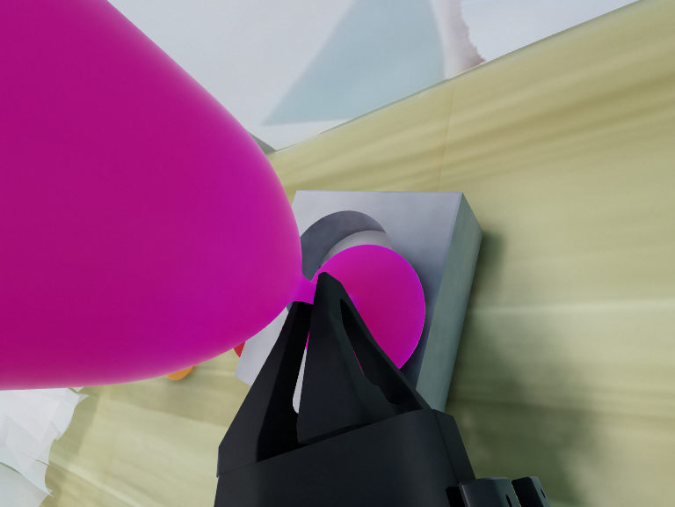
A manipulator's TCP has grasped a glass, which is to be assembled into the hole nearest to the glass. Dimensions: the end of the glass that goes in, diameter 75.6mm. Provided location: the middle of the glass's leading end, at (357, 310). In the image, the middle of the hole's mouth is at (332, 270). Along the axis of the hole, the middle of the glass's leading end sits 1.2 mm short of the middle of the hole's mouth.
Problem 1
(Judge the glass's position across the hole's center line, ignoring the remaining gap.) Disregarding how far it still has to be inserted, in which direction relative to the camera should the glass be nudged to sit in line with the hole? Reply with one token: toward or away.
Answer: away
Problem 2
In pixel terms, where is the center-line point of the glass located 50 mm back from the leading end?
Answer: (299, 289)
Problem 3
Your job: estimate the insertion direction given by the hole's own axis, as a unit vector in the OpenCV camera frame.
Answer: [0.54, 0.32, 0.78]
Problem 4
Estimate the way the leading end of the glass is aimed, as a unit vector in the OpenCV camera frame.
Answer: [0.54, 0.32, 0.78]
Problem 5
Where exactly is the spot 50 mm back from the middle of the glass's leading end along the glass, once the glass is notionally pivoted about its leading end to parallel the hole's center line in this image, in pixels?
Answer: (299, 289)
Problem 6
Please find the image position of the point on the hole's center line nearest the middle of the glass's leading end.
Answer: (331, 270)
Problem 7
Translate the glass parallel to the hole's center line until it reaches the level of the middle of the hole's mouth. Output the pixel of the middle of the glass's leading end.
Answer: (358, 311)
